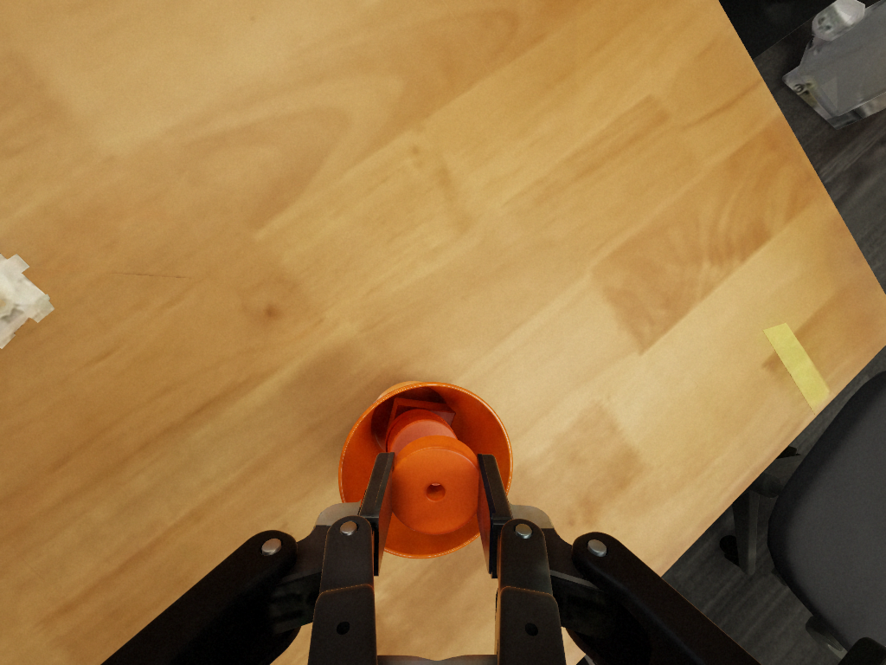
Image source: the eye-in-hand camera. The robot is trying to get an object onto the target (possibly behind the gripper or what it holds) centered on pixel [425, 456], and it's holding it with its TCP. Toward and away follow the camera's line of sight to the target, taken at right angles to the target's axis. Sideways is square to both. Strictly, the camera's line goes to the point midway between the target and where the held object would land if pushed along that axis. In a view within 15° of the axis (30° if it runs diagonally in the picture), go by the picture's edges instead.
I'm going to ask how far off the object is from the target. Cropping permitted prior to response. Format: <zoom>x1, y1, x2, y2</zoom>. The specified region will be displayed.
<zoom>340, 350, 550, 560</zoom>
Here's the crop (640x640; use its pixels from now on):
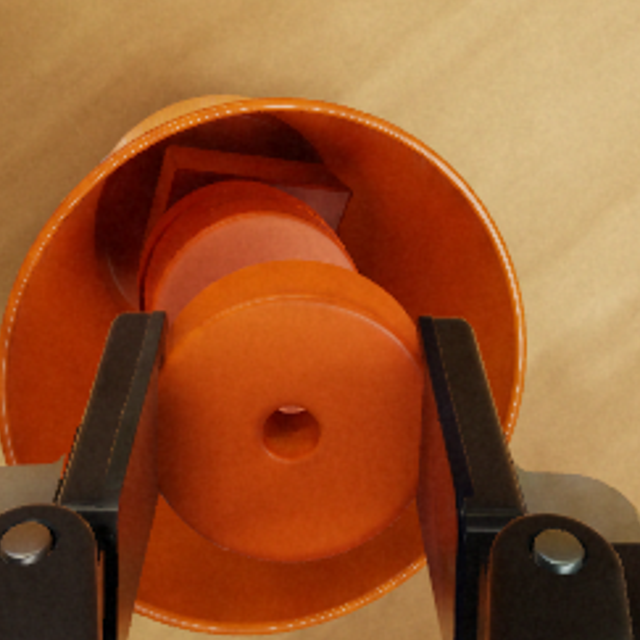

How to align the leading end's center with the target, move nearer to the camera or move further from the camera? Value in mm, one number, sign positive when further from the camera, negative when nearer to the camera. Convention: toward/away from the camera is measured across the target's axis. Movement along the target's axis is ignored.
3.6

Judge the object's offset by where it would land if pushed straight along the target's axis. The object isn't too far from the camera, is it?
No, it isn't.

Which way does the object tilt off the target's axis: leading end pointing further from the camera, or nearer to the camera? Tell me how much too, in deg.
6.2° nearer

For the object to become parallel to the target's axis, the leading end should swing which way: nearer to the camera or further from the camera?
Further

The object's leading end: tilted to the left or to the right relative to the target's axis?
Right

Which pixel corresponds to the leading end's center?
[292, 386]

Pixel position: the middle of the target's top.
[260, 323]

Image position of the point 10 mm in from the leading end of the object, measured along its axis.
[292, 433]

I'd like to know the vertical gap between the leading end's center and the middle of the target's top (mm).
34.4

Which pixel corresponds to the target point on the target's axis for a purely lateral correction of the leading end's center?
[296, 413]

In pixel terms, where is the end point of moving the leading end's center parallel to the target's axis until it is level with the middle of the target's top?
[257, 301]

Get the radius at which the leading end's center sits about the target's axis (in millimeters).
3.7
